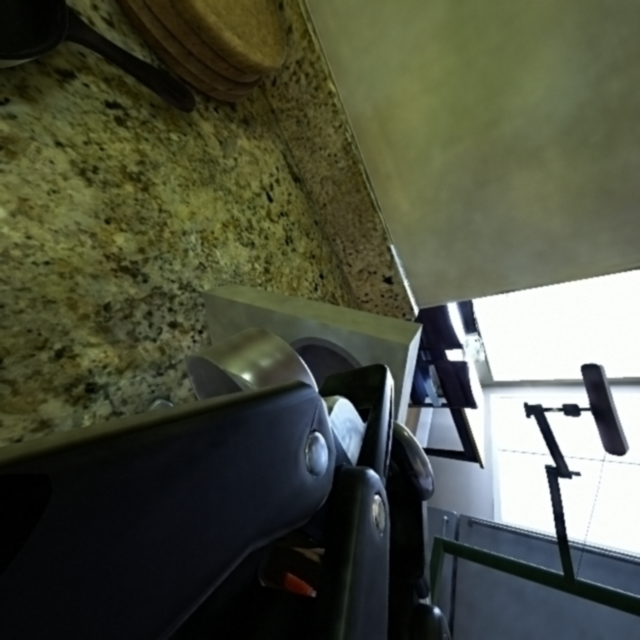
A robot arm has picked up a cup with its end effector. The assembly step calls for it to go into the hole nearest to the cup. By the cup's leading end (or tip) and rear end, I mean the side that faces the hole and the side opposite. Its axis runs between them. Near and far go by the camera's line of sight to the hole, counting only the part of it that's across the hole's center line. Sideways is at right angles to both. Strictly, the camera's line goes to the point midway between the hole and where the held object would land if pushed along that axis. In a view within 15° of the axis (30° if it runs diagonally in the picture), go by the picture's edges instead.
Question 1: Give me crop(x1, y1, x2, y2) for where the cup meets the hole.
crop(150, 150, 470, 470)
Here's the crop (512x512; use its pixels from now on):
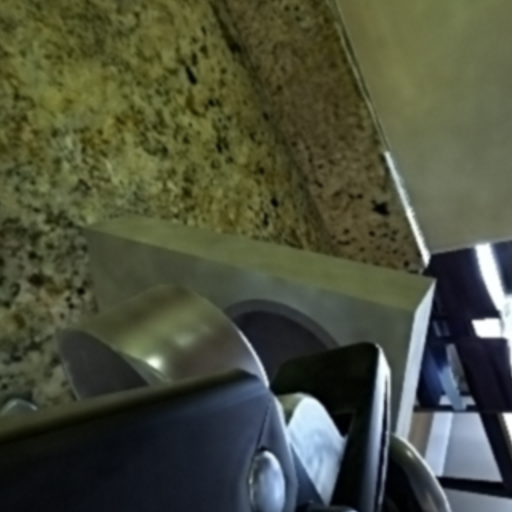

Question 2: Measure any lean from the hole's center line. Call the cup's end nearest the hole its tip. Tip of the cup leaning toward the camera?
Yes

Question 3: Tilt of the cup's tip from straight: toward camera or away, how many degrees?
Toward, 10°

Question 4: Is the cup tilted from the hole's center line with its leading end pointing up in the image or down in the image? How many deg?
Up, 1°
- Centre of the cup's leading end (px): (203, 359)
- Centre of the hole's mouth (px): (277, 381)
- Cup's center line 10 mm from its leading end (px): (184, 376)
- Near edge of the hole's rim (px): (324, 343)
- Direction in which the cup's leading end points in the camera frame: [0.59, -0.45, 0.67]
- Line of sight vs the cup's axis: 62°
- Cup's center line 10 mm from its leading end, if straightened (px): (185, 374)
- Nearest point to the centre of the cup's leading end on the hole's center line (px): (230, 432)
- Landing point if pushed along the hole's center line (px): (256, 318)
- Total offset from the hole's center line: 31.8 mm
